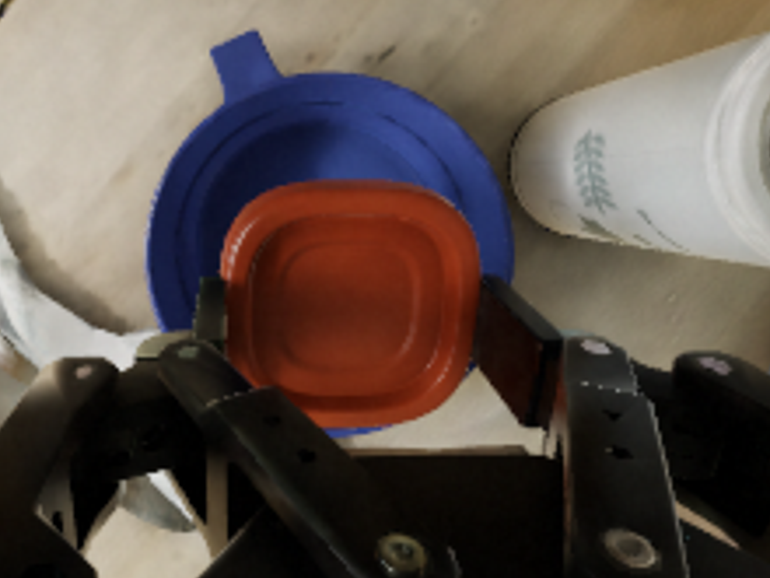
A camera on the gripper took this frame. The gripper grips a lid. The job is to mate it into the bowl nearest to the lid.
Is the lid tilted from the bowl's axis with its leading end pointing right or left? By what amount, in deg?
Left, 6°

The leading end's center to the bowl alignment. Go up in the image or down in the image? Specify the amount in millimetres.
Up, 10.7 mm

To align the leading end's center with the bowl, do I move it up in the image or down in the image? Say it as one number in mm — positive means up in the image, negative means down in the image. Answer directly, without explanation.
10.7

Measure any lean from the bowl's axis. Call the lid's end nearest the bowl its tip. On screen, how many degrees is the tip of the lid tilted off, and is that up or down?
12°, up

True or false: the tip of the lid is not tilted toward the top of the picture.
False

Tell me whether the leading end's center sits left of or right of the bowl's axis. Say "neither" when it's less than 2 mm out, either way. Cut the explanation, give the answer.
Right

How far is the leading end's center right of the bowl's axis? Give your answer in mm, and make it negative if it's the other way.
5.0

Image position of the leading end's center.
(345, 302)

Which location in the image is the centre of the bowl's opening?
(324, 257)

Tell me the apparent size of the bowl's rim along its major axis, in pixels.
356 px

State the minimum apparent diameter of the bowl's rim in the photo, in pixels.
348 px

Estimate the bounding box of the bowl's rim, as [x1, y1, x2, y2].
[151, 81, 505, 429]

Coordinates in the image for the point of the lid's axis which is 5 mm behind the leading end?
(348, 310)

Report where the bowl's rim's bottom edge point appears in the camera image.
(323, 431)

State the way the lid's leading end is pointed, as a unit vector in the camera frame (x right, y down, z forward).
[-0.02, -0.26, 0.97]

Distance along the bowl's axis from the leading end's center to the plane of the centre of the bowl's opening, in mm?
Hard to tell when looking along the axis: about 4 to 22 mm. A side view would settle it.

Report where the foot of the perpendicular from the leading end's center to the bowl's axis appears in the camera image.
(326, 262)

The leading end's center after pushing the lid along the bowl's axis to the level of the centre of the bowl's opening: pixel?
(341, 295)
